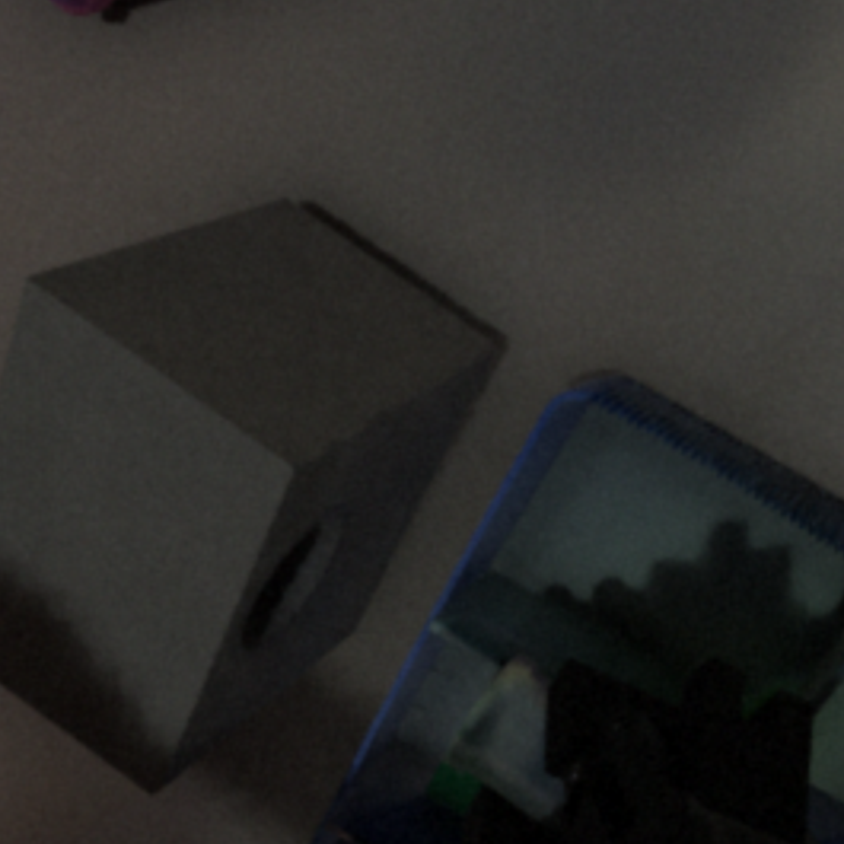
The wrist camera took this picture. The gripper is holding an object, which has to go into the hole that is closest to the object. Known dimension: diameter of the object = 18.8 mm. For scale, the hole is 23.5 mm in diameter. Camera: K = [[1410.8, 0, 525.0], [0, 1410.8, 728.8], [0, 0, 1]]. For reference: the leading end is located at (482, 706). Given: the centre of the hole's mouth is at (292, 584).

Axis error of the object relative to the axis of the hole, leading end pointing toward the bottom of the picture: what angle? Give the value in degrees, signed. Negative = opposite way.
+0.6
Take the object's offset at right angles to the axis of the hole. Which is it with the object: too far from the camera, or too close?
Too close to the camera, 3.4 mm.
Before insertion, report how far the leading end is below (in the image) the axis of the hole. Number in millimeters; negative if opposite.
-1.6
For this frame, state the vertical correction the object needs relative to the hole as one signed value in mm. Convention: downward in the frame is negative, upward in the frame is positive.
-1.6 mm
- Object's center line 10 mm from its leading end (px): (539, 747)
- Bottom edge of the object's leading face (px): (444, 761)
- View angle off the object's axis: 84.7°
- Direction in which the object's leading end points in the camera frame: [-0.82, -0.57, 0.06]
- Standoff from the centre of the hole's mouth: 33.6 mm
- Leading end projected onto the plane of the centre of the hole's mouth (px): (294, 571)
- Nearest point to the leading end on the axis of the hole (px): (477, 717)
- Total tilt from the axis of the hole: 0.8°
